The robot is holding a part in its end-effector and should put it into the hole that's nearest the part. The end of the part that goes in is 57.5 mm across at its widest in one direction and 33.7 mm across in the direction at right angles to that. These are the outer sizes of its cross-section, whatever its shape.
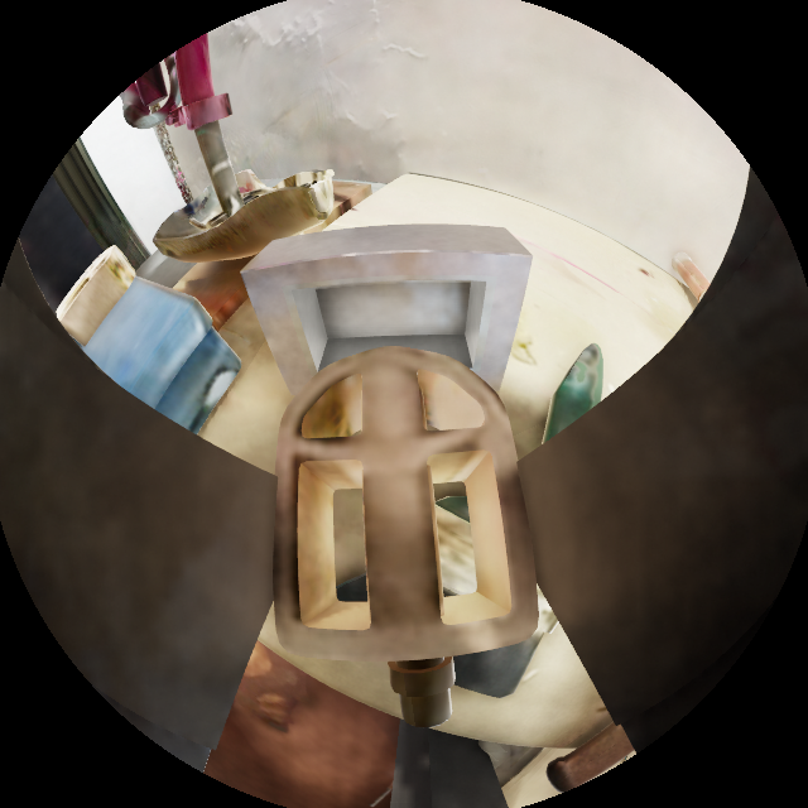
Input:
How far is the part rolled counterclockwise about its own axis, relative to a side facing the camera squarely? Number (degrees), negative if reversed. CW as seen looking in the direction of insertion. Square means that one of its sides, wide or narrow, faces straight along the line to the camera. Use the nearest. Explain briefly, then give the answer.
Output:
Across its leading end, its midline runs from (362, 380) to (419, 376)
Square to the camera, that would run from (362, 380) to (419, 377)
So it's rolled about 1° counterclockwise
Answer: 1

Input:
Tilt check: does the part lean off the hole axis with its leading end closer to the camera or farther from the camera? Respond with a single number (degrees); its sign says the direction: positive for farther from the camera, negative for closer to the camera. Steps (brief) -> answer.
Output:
If it were straight, the part would be seen about 45° from end-on
It's seen about 57° from end-on
Its back end leans 57 - 45 = 12° farther from the camera, so its leading end points closer to the camera
Answer: -12

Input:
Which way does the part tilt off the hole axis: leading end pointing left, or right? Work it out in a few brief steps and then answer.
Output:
Leading end at (391, 378)
50 mm back along its center line: (400, 537)
If it were straight, that would be at (384, 532)
The difference has a component of 17.6 px right
At about 3.99 px/mm, that's 17.6 / 3.99 = 4.4 mm
Its back end leans asin(4.4 / 50) = 5° that way, so its leading end points left
Answer: left

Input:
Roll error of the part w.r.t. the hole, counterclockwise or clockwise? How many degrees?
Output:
clockwise, 1 degree

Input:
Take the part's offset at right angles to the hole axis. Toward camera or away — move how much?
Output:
10.4 mm toward the camera.

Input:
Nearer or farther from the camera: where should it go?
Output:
nearer

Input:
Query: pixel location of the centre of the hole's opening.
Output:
(390, 330)

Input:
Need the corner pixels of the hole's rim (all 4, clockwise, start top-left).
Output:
(291, 290), (486, 281), (473, 368), (317, 372)

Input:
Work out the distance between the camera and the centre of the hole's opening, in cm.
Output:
9.8 cm

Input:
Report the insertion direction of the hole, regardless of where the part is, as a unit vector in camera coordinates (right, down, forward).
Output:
[0.00, -0.77, 0.64]

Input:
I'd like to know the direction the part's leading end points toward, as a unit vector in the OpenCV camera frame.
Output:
[-0.07, -0.88, 0.46]

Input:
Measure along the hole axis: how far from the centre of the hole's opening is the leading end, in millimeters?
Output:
12.6 mm

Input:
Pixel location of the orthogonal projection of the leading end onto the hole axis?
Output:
(388, 354)

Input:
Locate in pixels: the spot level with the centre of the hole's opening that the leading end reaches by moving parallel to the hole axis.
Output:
(392, 353)
